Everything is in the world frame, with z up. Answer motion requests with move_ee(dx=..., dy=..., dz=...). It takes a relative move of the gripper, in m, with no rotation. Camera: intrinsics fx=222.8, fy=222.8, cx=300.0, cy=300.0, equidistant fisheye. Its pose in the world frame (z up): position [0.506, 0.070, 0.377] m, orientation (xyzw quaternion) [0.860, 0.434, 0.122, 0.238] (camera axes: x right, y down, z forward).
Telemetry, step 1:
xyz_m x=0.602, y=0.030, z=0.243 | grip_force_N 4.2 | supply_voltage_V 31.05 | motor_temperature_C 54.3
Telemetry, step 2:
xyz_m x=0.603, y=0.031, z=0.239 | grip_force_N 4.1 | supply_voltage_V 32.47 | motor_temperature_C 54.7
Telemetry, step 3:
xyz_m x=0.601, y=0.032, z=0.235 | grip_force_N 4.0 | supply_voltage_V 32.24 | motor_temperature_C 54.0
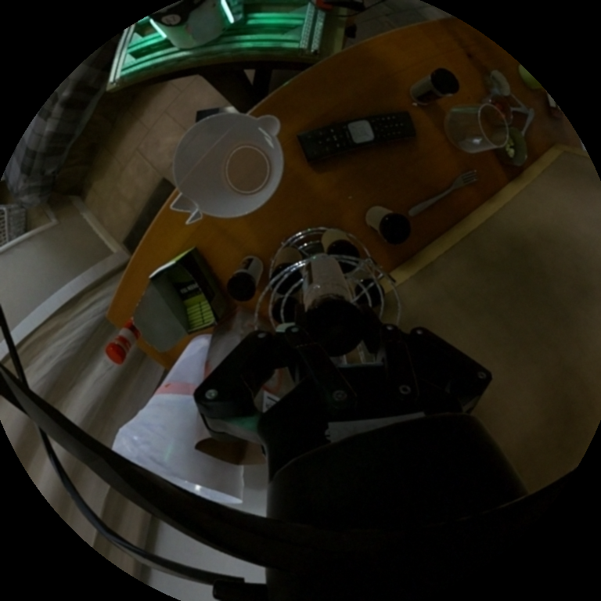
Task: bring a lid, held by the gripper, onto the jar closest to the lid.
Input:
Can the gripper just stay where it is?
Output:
move_ee(dx=0.000, dy=0.000, dz=0.000)
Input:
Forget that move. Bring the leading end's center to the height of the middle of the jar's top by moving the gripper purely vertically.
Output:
move_ee(dx=0.000, dy=0.000, dz=-0.026)
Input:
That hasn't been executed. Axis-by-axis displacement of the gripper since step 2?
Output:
x=-0.002, y=0.001, z=-0.004
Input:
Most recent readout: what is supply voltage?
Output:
32.24 V
